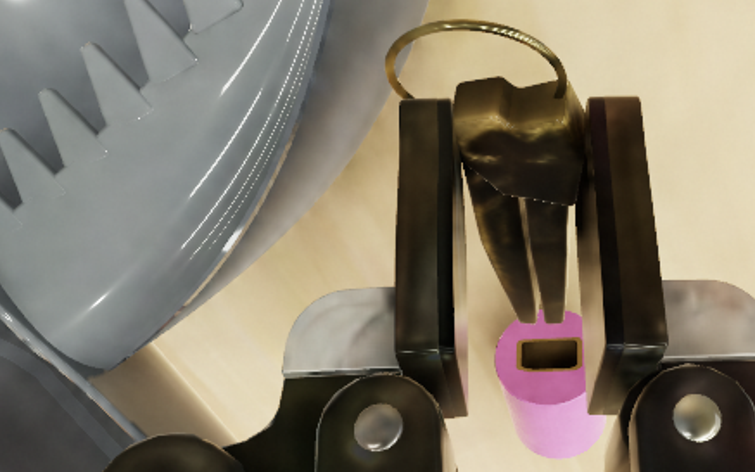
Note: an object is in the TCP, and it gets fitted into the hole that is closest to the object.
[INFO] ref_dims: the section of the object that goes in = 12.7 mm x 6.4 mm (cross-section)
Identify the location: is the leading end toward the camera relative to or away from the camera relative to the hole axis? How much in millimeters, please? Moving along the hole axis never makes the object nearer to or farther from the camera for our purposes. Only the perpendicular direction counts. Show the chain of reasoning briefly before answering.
Leading end at (541, 312), hole at (549, 354)
Gap along the axis ≈ 32.5 mm
Pushed straight in, it lands at (552, 380)
Its miss has a component of 26.1 px toward the camera
Scale that way ≈ 3.52 px/mm
Offset = 26.1 / 3.52 = 7.4 mm
Final answer: 7.4 mm toward
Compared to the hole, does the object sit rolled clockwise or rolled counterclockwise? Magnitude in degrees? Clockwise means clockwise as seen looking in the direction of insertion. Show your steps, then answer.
Across its leading end, its midline runs from (519, 311) to (563, 314)
Matched to the hole, that would run from (519, 313) to (563, 311)
So it's rolled about 7° clockwise
Final answer: 7° clockwise
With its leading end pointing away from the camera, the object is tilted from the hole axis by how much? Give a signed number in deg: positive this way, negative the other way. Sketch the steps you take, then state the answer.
If it were straight, the object would be seen about 32° from end-on
It's seen about 25° from end-on
Its rear end leans 32 - 25 = 7° toward the camera, so its leading end points away from the camera
Final answer: 7
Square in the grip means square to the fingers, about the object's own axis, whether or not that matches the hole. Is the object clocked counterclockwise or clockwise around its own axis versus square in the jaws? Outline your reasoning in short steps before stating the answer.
Across its leading end, its midline runs from (519, 311) to (563, 314)
Square in the fingers, that would run from (519, 314) to (563, 311)
So it's rolled about 9° clockwise
Final answer: Clockwise
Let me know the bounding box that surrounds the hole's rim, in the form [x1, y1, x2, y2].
[521, 339, 577, 369]
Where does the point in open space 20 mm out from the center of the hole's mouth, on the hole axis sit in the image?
(542, 313)
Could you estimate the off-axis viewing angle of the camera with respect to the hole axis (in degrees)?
29
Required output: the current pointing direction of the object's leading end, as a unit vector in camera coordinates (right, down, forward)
[0.11, 0.42, 0.90]
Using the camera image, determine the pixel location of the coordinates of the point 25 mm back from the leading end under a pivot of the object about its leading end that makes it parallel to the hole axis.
(528, 240)
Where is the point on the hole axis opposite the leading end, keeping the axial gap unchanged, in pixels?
(537, 283)
